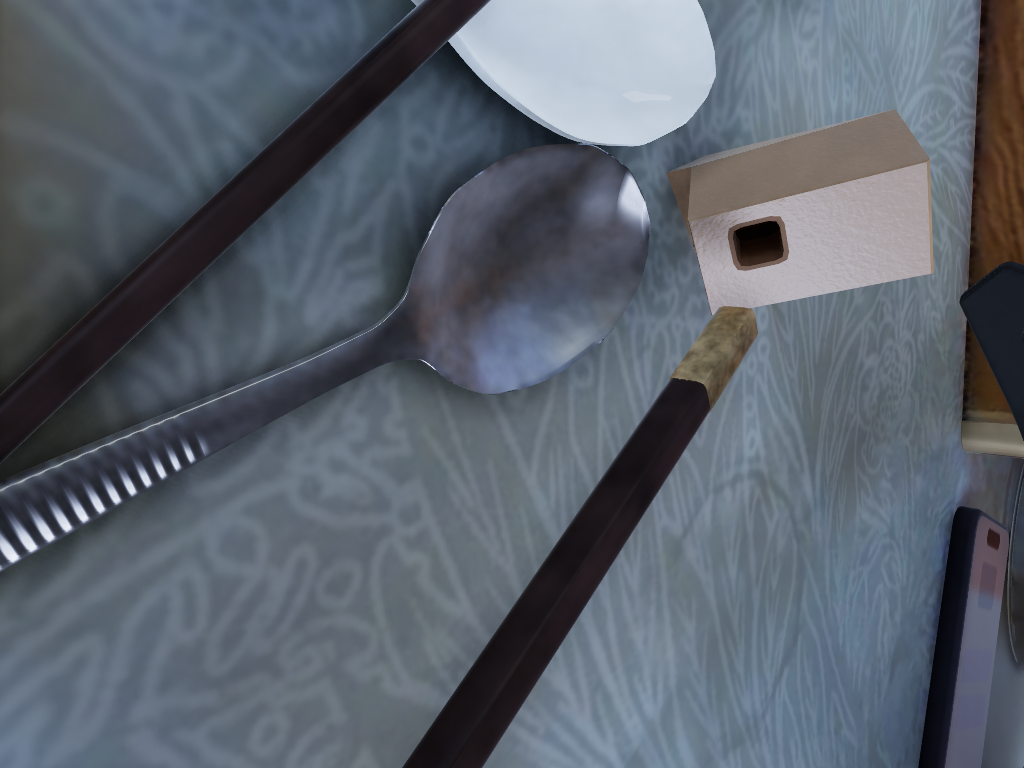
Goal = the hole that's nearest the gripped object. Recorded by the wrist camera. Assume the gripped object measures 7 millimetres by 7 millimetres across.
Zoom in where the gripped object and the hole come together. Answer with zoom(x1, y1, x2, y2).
zoom(630, 170, 910, 450)
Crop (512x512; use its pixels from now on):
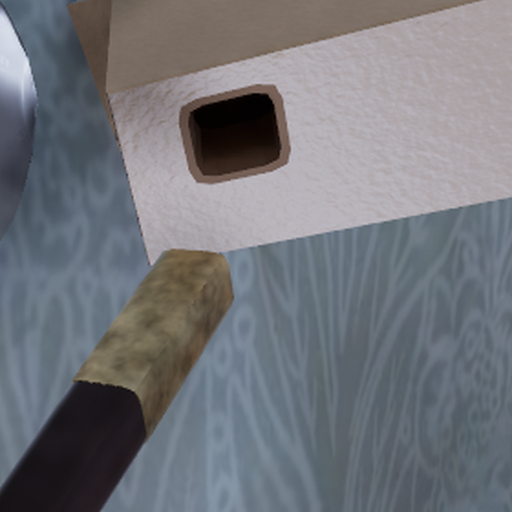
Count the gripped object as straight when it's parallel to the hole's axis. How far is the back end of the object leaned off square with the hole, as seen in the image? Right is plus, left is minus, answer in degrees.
-23°
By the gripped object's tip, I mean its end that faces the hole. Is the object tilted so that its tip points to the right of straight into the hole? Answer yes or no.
yes
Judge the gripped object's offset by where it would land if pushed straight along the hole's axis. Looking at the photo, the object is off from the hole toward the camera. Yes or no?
No
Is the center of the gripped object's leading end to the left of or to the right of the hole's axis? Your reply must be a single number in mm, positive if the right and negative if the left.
-4.3
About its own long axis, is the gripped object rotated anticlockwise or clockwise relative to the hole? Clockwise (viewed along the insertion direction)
clockwise
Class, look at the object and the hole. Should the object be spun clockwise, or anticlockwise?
anticlockwise
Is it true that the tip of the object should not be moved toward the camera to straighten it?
Yes
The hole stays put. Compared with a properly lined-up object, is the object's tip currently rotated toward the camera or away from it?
The tip is rotated 3° toward the camera.
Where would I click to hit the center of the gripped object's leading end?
(201, 272)
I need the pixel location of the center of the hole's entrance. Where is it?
(234, 135)
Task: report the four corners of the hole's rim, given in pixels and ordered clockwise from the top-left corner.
(184, 109), (271, 88), (283, 161), (199, 179)
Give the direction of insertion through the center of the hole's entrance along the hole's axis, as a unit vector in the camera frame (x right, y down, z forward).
[0.23, -0.62, 0.75]
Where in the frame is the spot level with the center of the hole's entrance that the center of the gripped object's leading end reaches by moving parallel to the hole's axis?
(197, 202)
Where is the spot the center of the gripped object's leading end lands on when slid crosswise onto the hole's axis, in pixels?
(241, 203)
